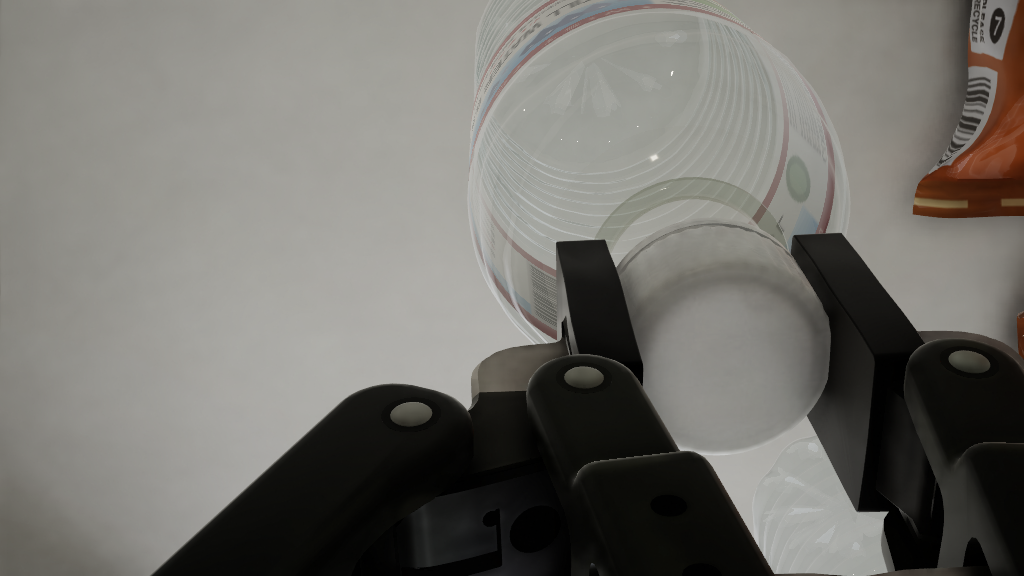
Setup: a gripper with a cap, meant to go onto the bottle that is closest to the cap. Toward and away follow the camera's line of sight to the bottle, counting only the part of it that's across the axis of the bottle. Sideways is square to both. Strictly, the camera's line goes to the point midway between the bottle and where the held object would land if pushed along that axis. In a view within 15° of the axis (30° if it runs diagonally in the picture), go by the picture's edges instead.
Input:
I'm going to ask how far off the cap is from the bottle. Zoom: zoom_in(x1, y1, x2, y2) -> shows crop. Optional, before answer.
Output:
zoom_in(470, 90, 830, 450)
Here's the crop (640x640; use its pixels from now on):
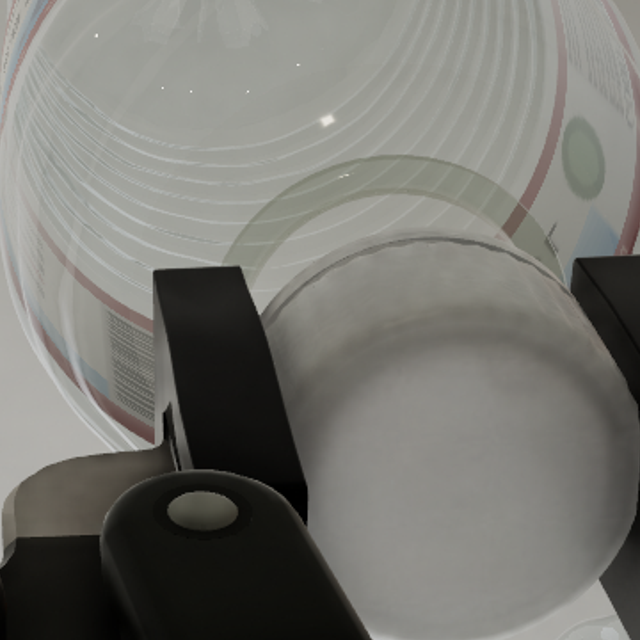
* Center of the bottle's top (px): (389, 336)
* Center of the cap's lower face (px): (416, 400)
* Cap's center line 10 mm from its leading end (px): (440, 456)
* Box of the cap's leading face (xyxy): [232, 227, 600, 563]
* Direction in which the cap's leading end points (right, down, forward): [-0.03, -0.38, 0.92]
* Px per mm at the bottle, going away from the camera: 11.4
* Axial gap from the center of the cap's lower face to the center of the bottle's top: 9.3 mm
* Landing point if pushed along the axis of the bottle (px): (396, 356)
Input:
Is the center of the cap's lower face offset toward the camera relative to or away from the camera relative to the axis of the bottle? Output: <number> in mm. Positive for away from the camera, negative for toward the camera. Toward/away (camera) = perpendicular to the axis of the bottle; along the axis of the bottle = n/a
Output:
+1.9
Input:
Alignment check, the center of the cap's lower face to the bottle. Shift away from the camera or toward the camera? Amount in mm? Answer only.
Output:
1.9 mm toward
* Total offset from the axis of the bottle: 1.9 mm
